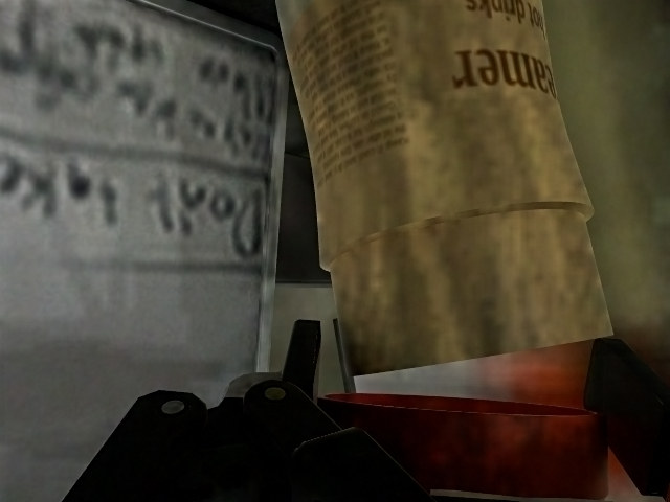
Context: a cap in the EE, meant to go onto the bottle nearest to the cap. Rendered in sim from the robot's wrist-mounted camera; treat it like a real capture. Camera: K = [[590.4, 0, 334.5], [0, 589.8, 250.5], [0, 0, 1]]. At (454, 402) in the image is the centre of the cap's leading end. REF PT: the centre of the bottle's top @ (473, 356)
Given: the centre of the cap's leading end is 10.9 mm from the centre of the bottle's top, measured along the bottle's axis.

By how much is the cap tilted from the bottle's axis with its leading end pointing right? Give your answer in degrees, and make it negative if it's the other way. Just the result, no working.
12.1
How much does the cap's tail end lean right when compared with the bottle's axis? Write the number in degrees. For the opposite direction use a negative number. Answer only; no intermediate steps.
-12.1
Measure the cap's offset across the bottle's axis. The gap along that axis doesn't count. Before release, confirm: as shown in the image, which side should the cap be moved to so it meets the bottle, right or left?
Right
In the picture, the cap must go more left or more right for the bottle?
More right
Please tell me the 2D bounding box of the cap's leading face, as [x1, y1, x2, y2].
[315, 392, 606, 416]
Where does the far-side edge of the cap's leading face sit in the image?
(454, 396)
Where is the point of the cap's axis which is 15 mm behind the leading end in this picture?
(453, 461)
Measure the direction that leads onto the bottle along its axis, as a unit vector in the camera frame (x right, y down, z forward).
[-0.16, -0.97, 0.20]
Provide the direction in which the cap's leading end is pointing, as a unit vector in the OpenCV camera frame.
[0.05, -0.98, 0.19]
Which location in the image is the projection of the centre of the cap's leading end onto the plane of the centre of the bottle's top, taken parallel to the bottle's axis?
(446, 361)
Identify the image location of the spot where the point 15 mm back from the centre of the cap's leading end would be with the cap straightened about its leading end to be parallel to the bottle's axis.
(465, 460)
